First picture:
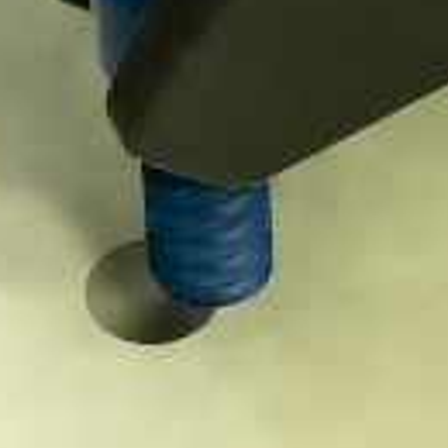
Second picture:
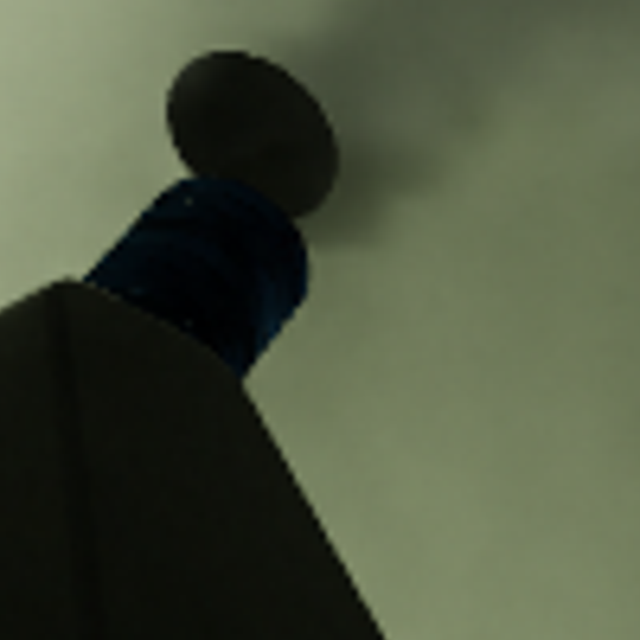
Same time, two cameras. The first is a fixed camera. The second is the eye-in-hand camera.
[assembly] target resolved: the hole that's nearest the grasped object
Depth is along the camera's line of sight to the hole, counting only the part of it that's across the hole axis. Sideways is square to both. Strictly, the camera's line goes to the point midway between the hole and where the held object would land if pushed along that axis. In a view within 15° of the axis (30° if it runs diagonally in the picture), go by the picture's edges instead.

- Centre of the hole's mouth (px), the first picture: (151, 290)
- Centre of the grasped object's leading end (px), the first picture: (210, 265)
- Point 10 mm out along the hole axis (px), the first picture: (149, 194)
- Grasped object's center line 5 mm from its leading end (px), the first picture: (207, 213)
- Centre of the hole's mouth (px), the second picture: (249, 137)
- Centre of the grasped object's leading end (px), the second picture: (230, 247)
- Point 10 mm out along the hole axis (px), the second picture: (148, 245)
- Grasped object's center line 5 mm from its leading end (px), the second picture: (186, 301)
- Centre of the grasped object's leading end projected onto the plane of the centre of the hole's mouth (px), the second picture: (263, 210)
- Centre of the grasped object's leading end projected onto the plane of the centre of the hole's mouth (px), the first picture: (211, 298)

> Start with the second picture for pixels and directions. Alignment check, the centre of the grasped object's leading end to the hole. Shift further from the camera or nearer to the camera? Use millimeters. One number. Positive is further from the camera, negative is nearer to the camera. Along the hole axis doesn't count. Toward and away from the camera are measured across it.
-3
